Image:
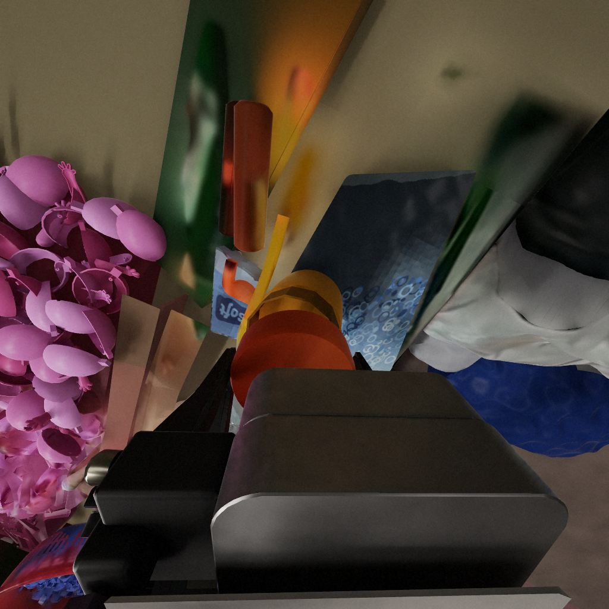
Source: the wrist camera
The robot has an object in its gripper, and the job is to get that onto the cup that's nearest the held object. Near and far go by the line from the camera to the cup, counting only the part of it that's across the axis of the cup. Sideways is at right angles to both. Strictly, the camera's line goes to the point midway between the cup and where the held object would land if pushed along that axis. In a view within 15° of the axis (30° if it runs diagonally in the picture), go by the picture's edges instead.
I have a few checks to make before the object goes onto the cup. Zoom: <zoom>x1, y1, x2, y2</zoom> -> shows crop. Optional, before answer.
<zoom>190, 240, 400, 450</zoom>
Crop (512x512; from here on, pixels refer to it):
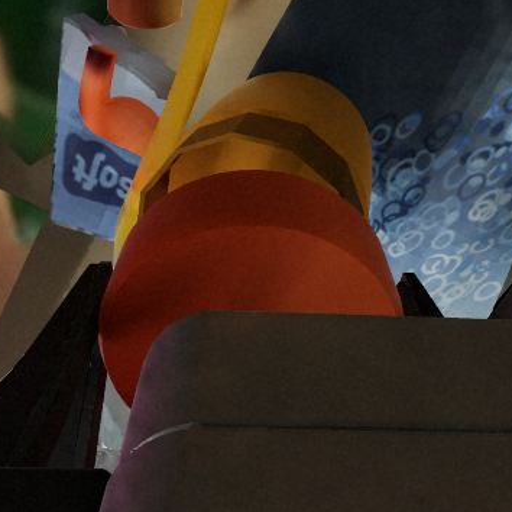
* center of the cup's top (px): (244, 243)
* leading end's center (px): (253, 289)
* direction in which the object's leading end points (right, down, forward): [-0.03, -0.41, 0.91]
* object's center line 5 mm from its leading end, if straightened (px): (249, 300)
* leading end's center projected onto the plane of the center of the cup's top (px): (261, 268)
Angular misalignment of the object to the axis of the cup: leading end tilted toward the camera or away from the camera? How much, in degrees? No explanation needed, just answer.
toward, 1 degree
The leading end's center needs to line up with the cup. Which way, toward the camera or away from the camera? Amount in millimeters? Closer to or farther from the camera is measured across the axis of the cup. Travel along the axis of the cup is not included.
toward, 5 mm
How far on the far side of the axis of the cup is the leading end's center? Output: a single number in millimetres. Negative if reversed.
5
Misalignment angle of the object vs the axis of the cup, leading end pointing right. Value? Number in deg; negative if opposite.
-12
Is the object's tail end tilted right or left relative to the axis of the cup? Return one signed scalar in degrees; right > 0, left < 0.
12
